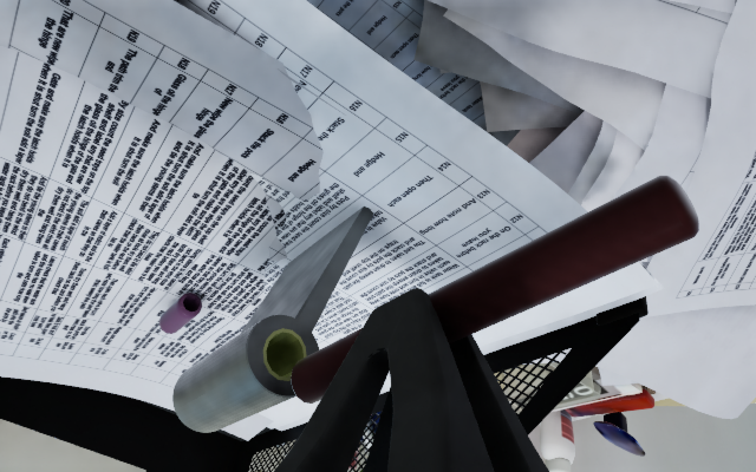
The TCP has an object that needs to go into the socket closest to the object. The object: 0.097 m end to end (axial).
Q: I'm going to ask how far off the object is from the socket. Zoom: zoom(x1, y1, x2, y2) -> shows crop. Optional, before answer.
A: zoom(190, 272, 390, 472)
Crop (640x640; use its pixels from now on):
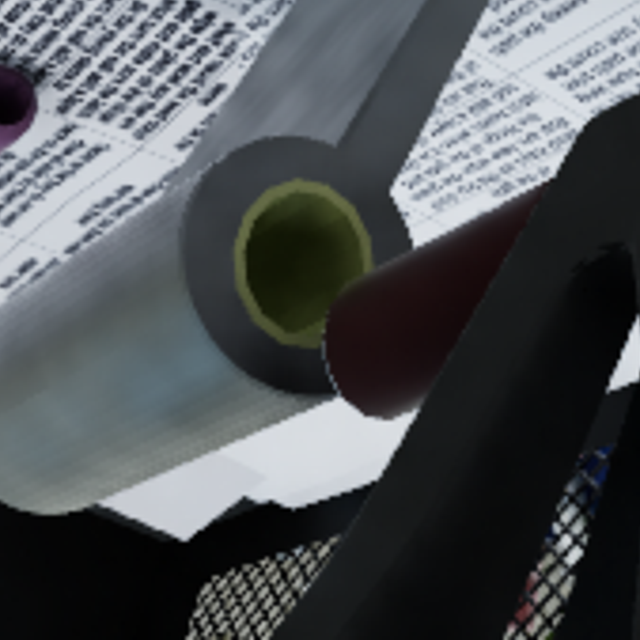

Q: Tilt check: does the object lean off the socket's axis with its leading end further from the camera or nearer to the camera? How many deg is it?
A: 9° nearer

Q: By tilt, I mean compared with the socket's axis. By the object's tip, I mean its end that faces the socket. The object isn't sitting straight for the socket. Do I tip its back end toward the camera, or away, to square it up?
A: Toward

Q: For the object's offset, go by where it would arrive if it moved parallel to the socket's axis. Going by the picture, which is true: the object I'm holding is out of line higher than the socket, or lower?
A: lower

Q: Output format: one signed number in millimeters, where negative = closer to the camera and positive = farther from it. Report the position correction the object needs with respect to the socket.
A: 3.0

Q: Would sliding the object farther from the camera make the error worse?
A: No
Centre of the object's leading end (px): [365, 352]
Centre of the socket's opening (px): [305, 262]
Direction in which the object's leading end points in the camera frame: [-0.70, 0.44, 0.56]
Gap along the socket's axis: 0.0071 m
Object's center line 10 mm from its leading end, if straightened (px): [433, 321]
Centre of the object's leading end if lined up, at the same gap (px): [348, 238]
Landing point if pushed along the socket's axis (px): [321, 372]
